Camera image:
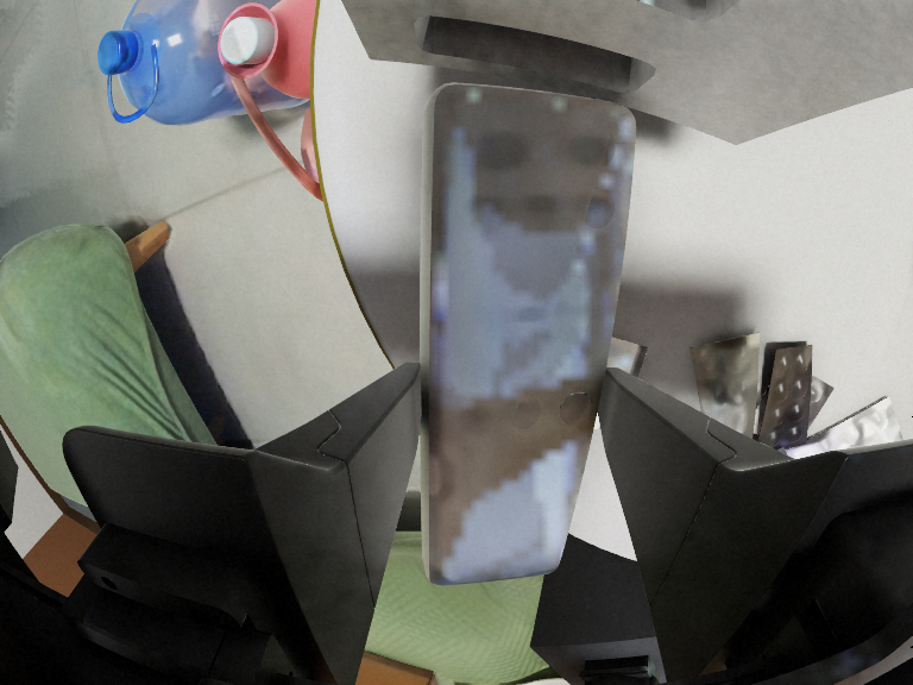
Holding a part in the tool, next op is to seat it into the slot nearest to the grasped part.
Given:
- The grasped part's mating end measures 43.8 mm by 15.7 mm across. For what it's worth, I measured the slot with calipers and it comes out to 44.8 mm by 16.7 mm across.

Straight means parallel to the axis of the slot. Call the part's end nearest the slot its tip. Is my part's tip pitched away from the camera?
No.
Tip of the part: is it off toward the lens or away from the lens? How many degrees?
Toward the lens, 12.8°
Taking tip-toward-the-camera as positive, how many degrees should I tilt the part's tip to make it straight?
-12.8 degrees
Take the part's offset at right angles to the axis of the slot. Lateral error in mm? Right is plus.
1 mm
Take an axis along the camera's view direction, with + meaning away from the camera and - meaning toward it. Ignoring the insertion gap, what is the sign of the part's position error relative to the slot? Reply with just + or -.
+
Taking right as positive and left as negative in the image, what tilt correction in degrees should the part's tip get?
6.3°
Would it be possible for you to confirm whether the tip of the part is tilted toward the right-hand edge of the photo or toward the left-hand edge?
It is tilted toward the left-hand edge.
